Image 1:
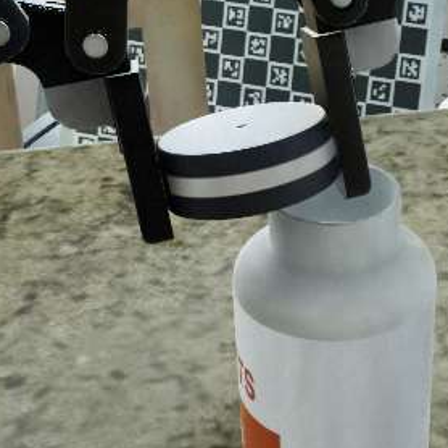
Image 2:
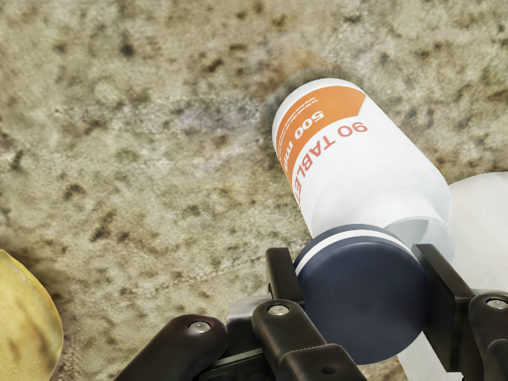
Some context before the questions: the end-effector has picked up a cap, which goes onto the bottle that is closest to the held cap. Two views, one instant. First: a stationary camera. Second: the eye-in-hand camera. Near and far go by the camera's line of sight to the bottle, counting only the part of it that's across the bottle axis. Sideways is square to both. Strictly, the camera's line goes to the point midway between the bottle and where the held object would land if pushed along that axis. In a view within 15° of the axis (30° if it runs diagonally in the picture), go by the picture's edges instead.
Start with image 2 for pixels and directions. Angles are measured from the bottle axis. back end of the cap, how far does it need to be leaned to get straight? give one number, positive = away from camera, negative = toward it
+14°

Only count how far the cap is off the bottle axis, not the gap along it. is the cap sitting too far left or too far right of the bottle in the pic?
too far left

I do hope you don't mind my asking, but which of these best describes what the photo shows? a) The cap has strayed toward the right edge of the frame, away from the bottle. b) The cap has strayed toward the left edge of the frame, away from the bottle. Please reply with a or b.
b
